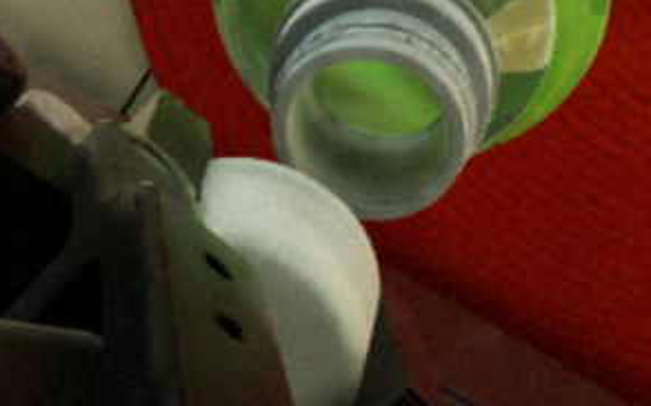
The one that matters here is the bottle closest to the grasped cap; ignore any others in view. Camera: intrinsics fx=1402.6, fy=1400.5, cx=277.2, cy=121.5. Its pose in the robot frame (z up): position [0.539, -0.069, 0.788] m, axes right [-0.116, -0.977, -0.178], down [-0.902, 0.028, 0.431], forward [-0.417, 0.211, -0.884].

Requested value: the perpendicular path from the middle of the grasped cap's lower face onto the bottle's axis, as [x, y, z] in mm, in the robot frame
[3.0, -10.3, 0.0]
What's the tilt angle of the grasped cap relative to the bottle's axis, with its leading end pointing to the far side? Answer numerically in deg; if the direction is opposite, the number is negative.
0.9
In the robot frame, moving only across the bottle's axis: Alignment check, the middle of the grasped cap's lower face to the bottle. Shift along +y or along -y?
-y
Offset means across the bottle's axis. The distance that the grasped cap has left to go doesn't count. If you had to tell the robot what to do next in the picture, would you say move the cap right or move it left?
I'd say move it right.
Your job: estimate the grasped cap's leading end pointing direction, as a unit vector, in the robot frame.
[-0.01, 0.01, -1.00]
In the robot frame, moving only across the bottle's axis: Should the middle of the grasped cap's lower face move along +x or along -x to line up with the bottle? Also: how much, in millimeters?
+x, 3 mm
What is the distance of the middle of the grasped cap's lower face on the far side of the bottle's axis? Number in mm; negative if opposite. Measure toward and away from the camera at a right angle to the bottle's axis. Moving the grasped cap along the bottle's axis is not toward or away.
7
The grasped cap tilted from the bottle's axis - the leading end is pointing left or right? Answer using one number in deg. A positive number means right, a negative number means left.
-0.1
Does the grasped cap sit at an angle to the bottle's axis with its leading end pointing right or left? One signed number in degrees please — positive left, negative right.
0.1
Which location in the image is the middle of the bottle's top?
[367, 136]
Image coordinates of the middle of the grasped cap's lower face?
[249, 271]
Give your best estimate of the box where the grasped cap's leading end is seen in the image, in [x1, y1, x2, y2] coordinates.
[122, 152, 380, 380]
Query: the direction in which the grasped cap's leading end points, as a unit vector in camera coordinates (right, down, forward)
[0.17, -0.42, 0.89]
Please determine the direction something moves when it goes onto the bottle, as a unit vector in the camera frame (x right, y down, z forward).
[0.18, -0.43, 0.88]
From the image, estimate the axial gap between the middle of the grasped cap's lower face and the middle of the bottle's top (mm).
28 mm
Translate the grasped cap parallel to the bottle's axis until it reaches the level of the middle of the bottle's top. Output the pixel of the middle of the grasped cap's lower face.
[291, 159]
